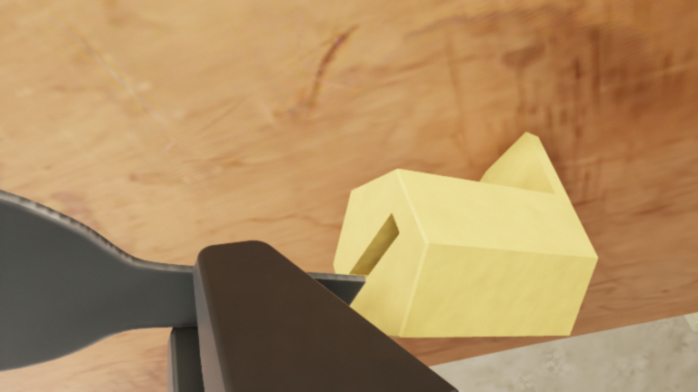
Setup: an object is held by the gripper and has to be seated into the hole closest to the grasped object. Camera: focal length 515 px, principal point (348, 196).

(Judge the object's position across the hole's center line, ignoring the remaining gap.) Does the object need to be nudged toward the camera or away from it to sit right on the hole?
Away from it
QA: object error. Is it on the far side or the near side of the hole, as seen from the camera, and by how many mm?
Near side, 2 mm
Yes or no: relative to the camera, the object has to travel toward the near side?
No
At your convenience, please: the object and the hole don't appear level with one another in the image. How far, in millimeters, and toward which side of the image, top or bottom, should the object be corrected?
Toward the top, 8 mm
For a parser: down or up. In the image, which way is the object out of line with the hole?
down
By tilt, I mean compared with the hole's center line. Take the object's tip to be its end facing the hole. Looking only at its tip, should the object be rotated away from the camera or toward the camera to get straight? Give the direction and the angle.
Away from the camera, 3°
